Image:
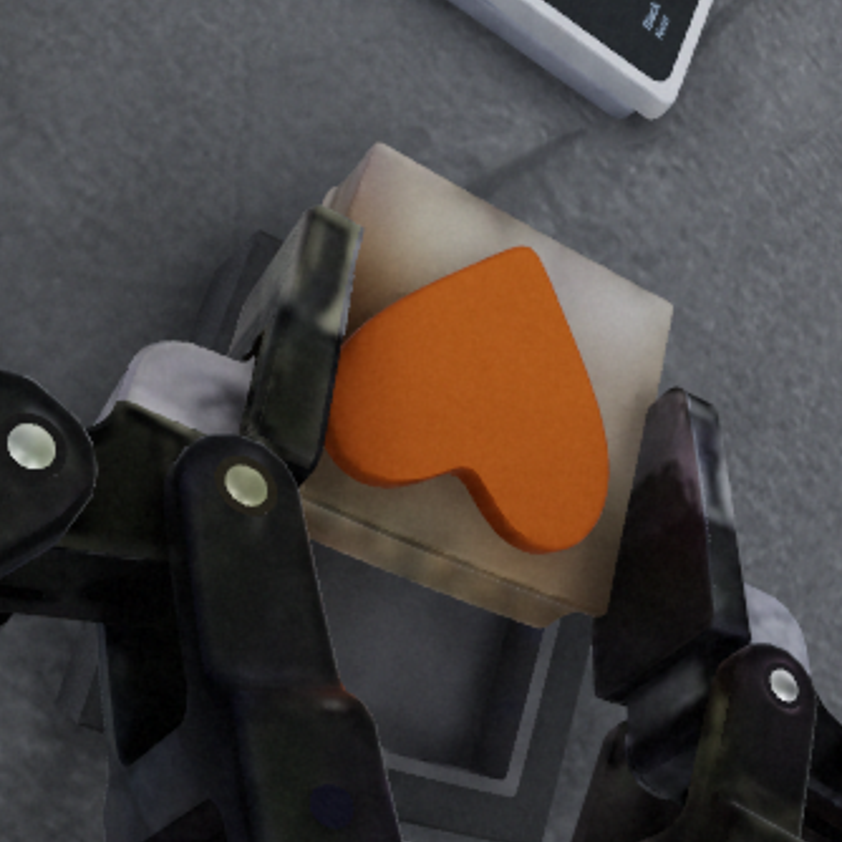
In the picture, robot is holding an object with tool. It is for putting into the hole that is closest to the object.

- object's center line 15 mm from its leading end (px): x=479, y=385
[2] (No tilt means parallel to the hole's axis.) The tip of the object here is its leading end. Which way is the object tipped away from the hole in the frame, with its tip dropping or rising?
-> dropping
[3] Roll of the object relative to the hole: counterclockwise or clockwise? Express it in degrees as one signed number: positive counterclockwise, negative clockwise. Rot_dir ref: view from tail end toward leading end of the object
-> -3
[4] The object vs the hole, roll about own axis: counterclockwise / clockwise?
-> clockwise
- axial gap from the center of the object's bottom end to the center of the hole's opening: 26.1 mm
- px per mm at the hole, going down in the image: 6.1
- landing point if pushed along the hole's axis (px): x=361, y=431
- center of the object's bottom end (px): x=427, y=412
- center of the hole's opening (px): x=402, y=597
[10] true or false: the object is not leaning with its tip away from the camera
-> true
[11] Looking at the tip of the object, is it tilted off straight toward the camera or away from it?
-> Toward
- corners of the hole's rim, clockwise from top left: x=301, y=394, x=575, y=504, x=505, y=781, x=201, y=695
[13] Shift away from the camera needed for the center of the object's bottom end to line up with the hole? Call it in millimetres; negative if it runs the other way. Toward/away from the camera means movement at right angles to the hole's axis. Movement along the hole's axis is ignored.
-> 3.2
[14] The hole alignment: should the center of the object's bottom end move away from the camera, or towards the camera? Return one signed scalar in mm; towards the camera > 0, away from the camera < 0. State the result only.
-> -3.2
